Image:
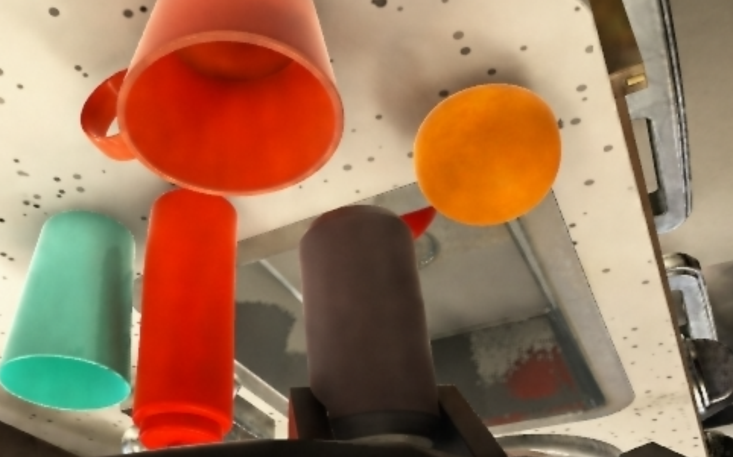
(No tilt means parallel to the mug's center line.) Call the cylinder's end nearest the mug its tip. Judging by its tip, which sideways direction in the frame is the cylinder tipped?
Left
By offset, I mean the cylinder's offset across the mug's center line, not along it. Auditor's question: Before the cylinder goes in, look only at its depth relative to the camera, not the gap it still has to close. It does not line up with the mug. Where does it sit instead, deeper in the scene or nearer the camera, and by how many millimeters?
Deeper in the scene, 6.8 mm
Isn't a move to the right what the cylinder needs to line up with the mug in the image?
No
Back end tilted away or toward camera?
away
